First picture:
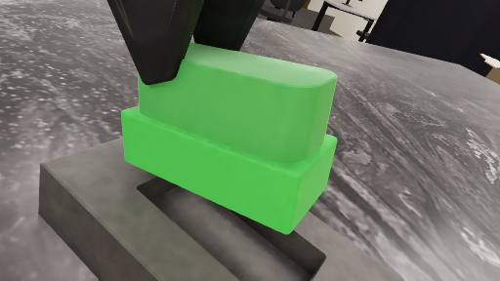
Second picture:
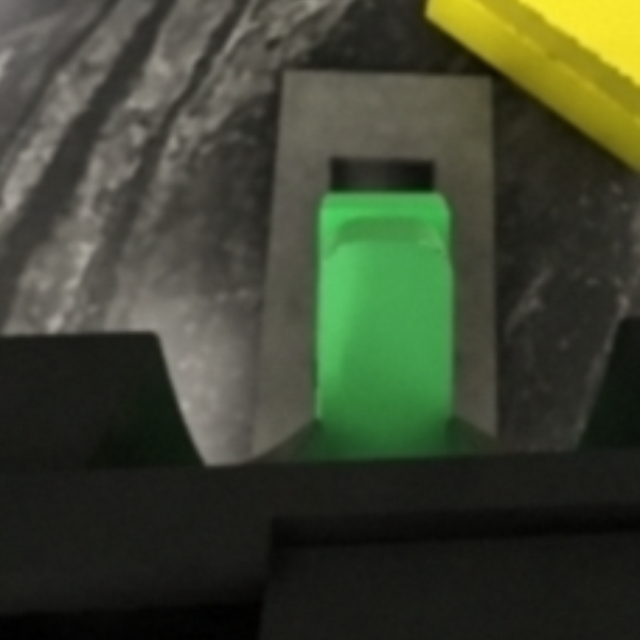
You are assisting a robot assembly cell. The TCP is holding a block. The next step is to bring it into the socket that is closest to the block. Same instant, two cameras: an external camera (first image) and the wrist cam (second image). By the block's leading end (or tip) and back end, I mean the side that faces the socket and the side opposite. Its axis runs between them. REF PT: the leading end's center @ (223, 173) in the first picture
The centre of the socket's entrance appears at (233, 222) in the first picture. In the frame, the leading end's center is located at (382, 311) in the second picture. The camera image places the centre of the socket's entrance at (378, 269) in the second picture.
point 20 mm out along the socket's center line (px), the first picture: (252, 181)
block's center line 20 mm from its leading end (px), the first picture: (228, 118)
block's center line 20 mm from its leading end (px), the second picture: (384, 344)
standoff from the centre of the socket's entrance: 16.5 mm
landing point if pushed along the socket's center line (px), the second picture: (381, 305)
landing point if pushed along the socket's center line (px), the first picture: (210, 207)
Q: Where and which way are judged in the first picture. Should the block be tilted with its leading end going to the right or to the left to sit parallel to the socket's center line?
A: left
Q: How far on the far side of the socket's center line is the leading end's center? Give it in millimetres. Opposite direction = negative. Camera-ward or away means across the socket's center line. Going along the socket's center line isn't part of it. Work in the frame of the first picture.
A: 2.5
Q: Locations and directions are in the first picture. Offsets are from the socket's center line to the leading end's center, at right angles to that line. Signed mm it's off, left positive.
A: 9.8 mm
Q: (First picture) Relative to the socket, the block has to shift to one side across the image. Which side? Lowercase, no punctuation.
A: right
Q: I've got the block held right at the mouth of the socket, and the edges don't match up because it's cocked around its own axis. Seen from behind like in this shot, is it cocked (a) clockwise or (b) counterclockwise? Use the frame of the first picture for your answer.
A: b
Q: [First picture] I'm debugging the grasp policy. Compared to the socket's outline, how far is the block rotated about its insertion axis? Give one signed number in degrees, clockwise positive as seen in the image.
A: -1.8°
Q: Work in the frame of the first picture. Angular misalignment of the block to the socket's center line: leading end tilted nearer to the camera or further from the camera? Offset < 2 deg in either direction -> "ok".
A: nearer
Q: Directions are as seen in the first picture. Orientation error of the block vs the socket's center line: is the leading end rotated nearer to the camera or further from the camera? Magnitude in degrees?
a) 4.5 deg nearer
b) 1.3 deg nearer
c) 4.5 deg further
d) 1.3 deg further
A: a
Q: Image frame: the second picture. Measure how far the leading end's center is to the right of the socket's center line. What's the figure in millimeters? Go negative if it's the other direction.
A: 1.1
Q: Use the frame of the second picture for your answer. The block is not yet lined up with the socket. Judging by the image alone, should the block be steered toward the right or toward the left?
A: Toward the left
